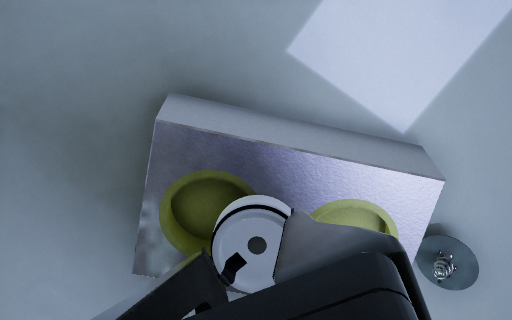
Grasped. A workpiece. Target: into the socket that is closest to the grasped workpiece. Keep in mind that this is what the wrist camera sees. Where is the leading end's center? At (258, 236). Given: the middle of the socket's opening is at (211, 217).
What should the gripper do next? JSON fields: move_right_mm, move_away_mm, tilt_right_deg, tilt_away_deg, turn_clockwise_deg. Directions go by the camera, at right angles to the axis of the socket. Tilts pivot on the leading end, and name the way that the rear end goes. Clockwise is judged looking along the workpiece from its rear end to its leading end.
{"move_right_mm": -14.9, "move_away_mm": -2.3, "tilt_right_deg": 3, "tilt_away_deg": 10, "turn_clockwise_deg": 0}
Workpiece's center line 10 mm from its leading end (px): (256, 249)
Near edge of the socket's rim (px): (213, 177)
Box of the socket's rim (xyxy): [166, 177, 256, 255]
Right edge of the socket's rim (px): (256, 221)
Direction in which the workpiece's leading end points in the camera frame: [0.05, -0.22, 0.97]
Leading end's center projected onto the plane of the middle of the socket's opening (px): (258, 227)
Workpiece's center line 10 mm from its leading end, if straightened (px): (258, 255)
